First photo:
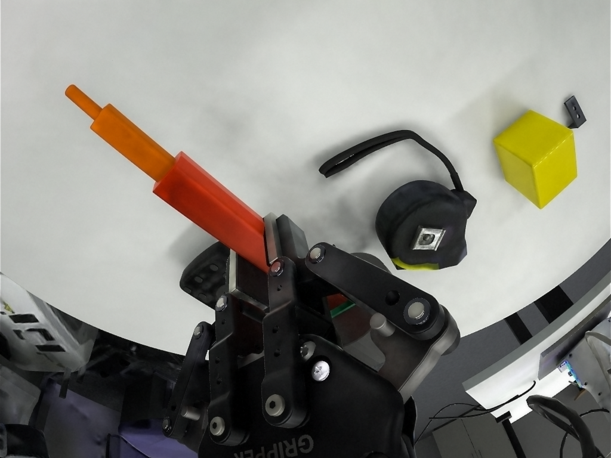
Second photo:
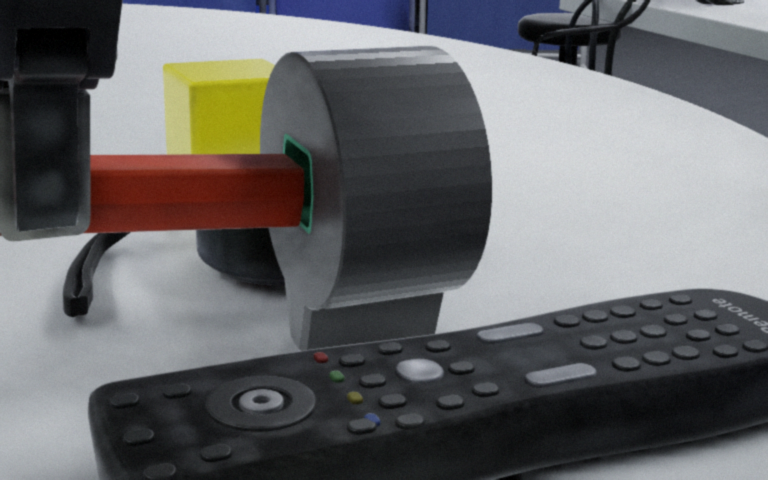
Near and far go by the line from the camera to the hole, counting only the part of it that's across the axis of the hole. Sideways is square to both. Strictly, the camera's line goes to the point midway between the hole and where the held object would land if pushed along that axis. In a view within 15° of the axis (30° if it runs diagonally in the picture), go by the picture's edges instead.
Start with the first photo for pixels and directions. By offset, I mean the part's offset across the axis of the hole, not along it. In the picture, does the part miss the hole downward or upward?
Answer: It misses downward in the picture.

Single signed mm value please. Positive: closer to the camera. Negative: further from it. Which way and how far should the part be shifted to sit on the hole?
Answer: 2.1

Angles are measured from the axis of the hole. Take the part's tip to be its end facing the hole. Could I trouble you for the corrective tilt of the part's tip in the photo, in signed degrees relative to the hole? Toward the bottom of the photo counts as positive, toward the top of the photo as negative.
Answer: +3°

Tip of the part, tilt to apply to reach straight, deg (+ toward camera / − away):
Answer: 4°

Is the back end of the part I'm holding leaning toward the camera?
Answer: Yes.
